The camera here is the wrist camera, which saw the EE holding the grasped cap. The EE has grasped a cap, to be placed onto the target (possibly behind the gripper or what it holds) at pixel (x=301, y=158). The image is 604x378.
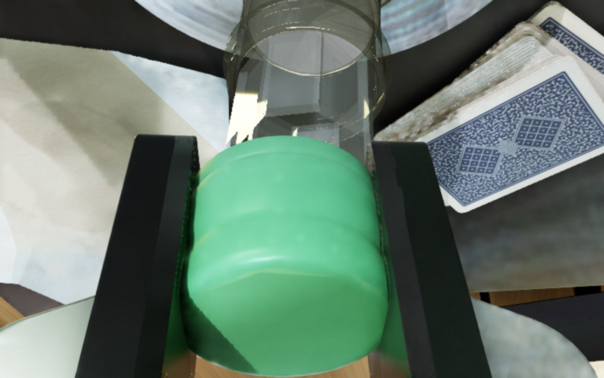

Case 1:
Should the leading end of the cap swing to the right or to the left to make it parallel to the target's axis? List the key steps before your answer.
Leading end at [283, 205]
10 mm back along its center line: [284, 266]
If it were straight, that would be at [278, 270]
The difference has a component of 5.7 px to the right
At about 8.21 px/mm, that's 5.7 / 8.21 = 0.7 mm
Its tail end leans asin(0.7 / 10) = 4° that way, so its leading end points to the left
So: right

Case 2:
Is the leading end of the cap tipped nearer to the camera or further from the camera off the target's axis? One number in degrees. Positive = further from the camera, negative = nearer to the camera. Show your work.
If it were straight, the cap would be seen about 52° from end-on
It's seen about 48° from end-on
Its tail end leans 52 - 48 = 4° nearer to the camera, so its leading end points further from the camera
So: 4

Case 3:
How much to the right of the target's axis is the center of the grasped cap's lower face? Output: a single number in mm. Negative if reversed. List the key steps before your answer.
Leading end at [283, 205], target at [301, 158]
Gap along the axis ≈ 5.4 mm
Pushed straight on, it lands at [286, 174]
Its miss has a component of 13.8 px to the left
Scale that way ≈ 7.31 px/mm
Offset = 13.8 / 7.31 = 1.9 mm
So: -1.9

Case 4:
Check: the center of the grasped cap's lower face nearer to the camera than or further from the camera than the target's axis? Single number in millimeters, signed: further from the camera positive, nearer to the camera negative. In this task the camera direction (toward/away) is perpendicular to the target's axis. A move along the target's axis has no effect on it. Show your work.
Leading end at [283, 205], target at [301, 158]
Gap along the axis ≈ 5.4 mm
Pushed straight on, it lands at [286, 174]
Its miss has a component of 17.3 px further from the camera
Scale that way ≈ 4.87 px/mm
Offset = 17.3 / 4.87 = 3.6 mm
So: 3.6

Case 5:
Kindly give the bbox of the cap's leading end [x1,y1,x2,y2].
[188, 133, 378, 262]

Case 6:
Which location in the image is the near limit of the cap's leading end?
[288, 133]

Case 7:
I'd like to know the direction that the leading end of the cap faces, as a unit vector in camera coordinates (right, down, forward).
[-0.03, -0.72, 0.69]
